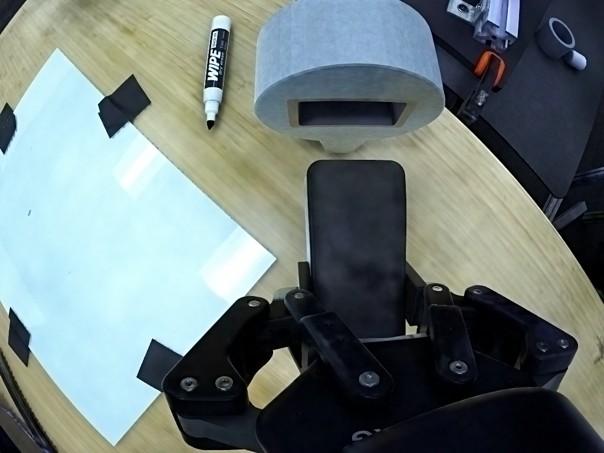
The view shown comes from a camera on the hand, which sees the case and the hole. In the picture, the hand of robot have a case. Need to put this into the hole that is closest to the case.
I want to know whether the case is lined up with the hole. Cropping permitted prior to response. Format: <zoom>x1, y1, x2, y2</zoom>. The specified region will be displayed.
<zoom>200, 70, 530, 400</zoom>
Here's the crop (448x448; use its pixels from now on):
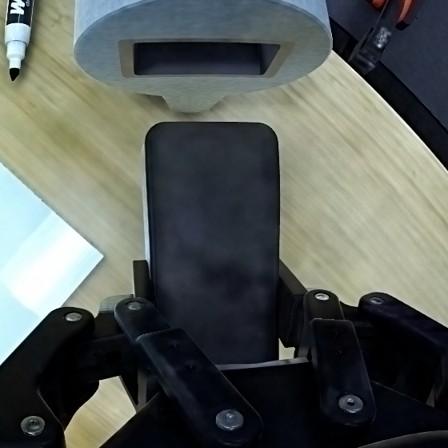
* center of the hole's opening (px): (204,59)
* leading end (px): (206,128)
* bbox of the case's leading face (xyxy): [151, 117, 264, 137]
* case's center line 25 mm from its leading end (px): (209,189)
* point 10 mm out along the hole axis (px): (205,82)
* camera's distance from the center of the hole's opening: 17.2 cm
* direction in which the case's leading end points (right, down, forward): [-0.01, -1.00, 0.07]
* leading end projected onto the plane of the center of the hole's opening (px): (203,65)
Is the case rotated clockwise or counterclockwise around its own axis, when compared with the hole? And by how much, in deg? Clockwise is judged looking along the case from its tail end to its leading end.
3.2° clockwise
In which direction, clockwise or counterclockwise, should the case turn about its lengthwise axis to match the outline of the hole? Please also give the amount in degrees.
3.2° counterclockwise
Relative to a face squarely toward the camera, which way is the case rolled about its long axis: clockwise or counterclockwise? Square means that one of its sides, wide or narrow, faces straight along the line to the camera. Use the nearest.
clockwise
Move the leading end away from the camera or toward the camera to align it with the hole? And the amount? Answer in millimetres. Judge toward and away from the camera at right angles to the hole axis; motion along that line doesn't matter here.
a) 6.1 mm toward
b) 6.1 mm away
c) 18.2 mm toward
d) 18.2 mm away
a
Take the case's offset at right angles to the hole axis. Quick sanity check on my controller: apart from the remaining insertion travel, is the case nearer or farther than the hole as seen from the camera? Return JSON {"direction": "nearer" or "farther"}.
{"direction": "farther"}
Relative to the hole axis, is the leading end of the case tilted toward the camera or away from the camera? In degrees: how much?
1.9° away
